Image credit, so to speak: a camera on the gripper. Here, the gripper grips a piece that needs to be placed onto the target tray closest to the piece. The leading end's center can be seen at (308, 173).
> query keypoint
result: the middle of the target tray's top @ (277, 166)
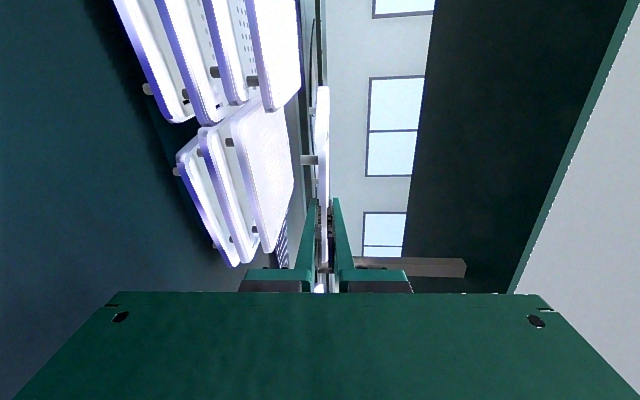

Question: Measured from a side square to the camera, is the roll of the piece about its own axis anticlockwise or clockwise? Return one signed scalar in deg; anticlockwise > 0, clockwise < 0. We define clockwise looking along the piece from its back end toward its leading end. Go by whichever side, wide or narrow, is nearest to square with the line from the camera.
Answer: 35
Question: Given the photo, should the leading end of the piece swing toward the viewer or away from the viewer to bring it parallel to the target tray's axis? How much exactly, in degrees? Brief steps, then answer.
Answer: If it were straight, the piece would be seen about 82° from end-on
It's seen about 85° from end-on
Its back end leans 85 - 82 = 3° away from the viewer, so its leading end points toward the viewer
Answer: Away, 3 deg
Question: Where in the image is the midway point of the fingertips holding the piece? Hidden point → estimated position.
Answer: (324, 212)
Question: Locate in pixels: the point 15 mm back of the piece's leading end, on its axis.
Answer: (325, 173)
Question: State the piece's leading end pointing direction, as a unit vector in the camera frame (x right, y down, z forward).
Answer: [-1.00, -0.01, 0.04]
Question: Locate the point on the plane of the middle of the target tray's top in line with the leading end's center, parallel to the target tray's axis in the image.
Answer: (275, 174)
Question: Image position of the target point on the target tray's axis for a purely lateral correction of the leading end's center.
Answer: (309, 165)
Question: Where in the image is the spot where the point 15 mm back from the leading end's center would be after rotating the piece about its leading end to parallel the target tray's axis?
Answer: (325, 173)
